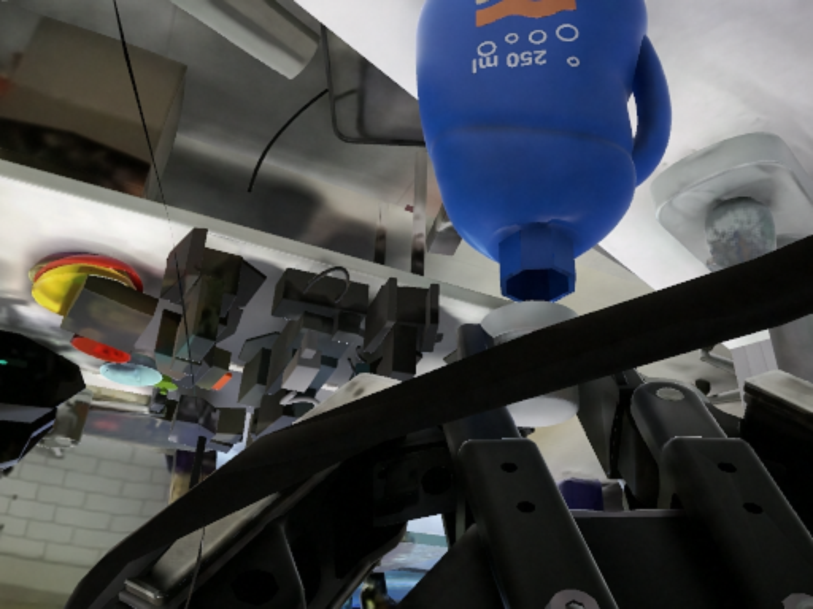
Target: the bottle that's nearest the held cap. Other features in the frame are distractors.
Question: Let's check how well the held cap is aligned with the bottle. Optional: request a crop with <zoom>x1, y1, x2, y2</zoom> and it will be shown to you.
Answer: <zoom>410, 220, 620, 430</zoom>
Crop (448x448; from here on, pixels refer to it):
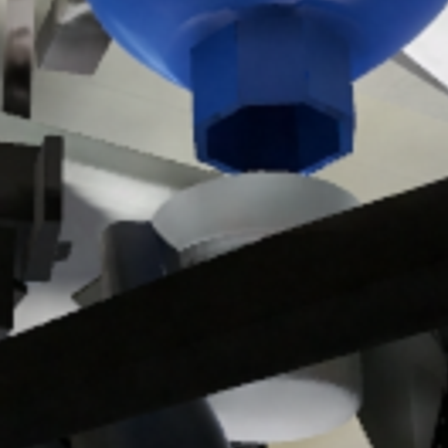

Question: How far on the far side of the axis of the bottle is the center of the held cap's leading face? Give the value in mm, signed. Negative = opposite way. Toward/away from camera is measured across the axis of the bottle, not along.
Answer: 1.9

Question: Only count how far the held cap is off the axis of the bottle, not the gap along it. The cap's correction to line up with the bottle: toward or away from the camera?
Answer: Toward

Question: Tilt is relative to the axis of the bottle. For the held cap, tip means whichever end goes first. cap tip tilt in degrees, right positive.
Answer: -2.1

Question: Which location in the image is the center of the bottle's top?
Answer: [273, 140]

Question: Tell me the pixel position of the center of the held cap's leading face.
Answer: [256, 223]

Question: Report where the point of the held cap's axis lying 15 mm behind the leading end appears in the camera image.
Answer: [268, 341]

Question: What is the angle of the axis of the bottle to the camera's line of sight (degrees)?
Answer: 59.0°

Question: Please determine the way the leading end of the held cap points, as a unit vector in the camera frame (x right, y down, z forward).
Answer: [0.01, -0.86, 0.51]

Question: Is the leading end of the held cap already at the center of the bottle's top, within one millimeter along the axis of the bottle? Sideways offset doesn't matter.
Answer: no

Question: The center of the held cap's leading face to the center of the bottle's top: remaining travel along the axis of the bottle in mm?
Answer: 10.1 mm

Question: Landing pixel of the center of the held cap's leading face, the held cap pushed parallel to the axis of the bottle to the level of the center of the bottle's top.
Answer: [252, 149]

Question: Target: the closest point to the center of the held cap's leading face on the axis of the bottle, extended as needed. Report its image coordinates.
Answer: [278, 215]

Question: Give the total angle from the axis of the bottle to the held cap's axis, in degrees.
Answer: 2.3°
